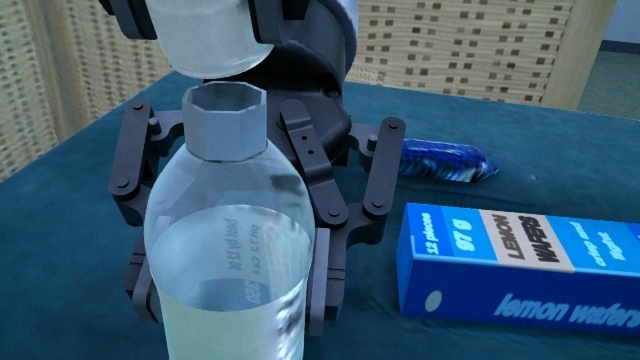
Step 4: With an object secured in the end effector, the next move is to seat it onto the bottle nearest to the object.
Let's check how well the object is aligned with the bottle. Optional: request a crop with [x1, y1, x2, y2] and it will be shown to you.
[130, 0, 330, 200]
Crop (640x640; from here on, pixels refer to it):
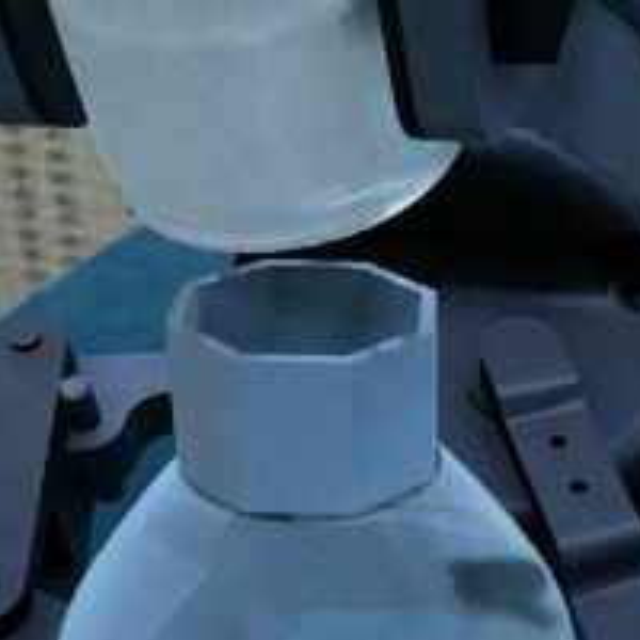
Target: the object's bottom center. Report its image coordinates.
(295, 148)
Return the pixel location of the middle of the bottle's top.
(305, 307)
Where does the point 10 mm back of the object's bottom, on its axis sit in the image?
(264, 42)
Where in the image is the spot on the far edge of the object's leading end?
(281, 62)
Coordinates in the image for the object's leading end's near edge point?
(310, 248)
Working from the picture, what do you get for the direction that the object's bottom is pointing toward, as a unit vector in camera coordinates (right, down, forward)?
[0.09, 0.65, 0.75]
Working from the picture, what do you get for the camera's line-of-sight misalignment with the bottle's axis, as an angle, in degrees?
68°
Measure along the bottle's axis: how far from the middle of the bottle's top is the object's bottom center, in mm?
14.8 mm
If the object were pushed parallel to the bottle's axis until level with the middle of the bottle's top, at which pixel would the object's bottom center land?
(303, 307)
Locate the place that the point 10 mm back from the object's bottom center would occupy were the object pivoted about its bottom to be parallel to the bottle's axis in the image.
(288, 29)
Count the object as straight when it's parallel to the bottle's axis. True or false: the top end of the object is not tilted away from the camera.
True
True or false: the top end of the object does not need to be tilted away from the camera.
False
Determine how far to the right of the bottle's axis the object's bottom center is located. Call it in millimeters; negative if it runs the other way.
-0.1
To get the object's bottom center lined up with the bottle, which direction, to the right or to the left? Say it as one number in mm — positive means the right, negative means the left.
0.1
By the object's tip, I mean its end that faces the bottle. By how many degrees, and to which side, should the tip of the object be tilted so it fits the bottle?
11° to the left
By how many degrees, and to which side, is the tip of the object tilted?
11° to the right
